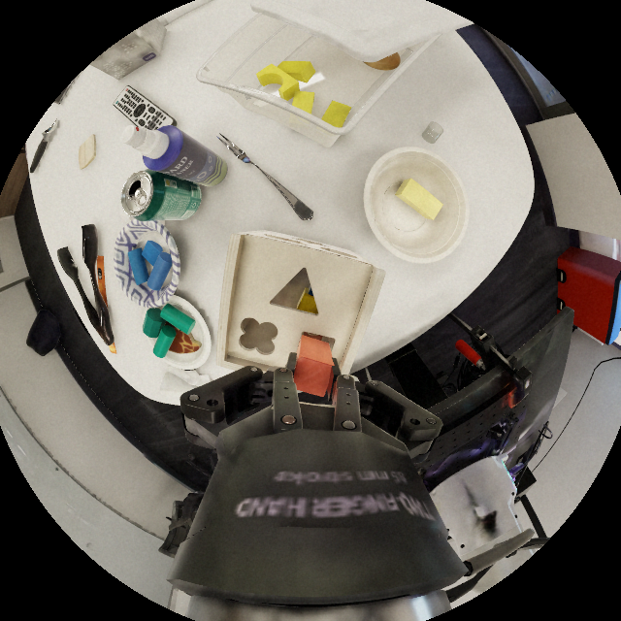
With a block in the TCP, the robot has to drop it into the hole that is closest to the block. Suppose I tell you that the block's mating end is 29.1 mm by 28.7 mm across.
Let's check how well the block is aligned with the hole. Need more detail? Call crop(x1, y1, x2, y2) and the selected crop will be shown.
crop(250, 310, 370, 430)
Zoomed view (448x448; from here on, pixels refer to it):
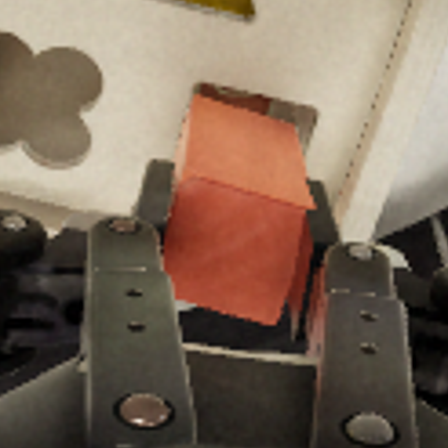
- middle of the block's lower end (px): [228, 157]
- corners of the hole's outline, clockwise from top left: [194, 80], [321, 108], [285, 211], [166, 186]
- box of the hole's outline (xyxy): [166, 80, 321, 211]
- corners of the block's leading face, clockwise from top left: [193, 93], [296, 123], [262, 217], [163, 189]
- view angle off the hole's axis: 31 degrees
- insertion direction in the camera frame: [0.01, -0.36, 0.93]
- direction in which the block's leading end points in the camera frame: [-0.01, -0.16, 0.99]
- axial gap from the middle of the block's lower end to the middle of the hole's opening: 3.9 mm
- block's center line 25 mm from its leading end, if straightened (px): [228, 209]
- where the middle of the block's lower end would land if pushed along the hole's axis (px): [229, 149]
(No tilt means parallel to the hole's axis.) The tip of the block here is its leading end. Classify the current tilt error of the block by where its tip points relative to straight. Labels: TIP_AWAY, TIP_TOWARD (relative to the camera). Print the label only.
TIP_AWAY
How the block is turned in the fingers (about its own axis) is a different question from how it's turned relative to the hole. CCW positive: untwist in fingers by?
+10°
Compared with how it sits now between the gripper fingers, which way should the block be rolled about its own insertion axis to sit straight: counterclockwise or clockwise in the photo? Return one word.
counterclockwise
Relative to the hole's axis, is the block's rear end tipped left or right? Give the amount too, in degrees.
1 degree right
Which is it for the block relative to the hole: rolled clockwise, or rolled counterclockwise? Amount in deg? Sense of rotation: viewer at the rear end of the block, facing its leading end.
3 degrees clockwise
